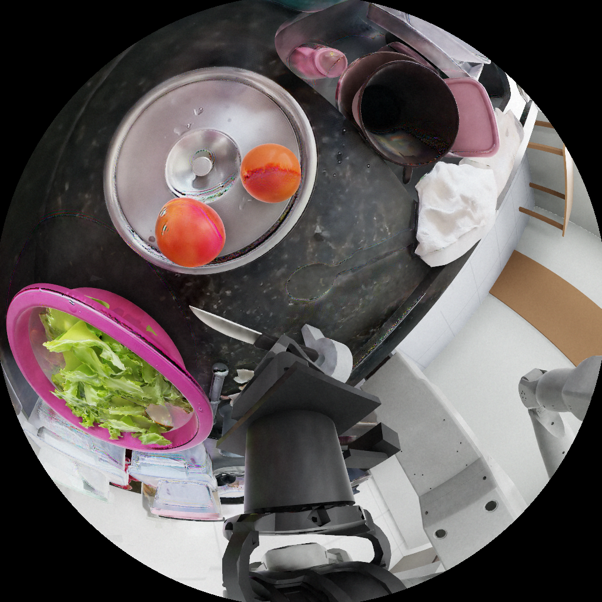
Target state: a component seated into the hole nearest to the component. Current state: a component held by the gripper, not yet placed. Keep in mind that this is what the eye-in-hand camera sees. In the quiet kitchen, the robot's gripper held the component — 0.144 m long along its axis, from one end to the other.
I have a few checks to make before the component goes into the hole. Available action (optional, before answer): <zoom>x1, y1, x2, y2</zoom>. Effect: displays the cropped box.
<zoom>270, 310, 370, 410</zoom>
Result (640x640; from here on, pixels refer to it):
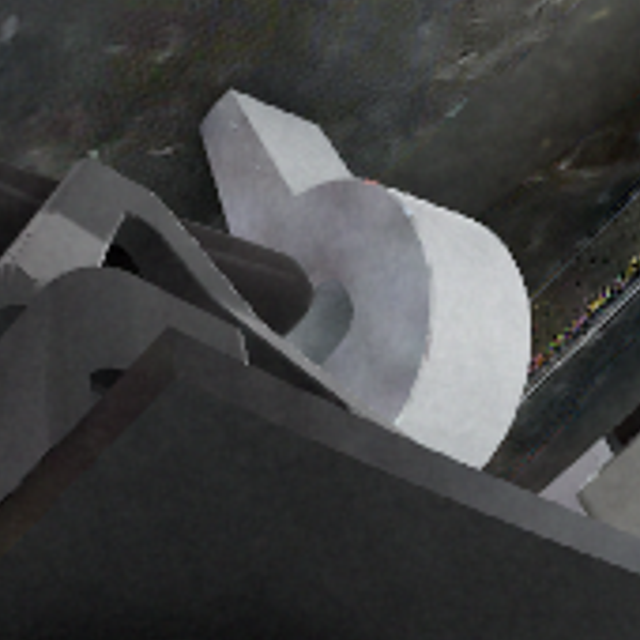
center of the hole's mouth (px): (311, 333)
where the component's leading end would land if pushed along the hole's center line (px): (317, 319)
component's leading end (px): (295, 312)
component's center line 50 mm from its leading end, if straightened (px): (54, 237)
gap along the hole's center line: 5.4 mm
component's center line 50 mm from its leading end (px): (64, 237)
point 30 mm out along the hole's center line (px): (176, 294)
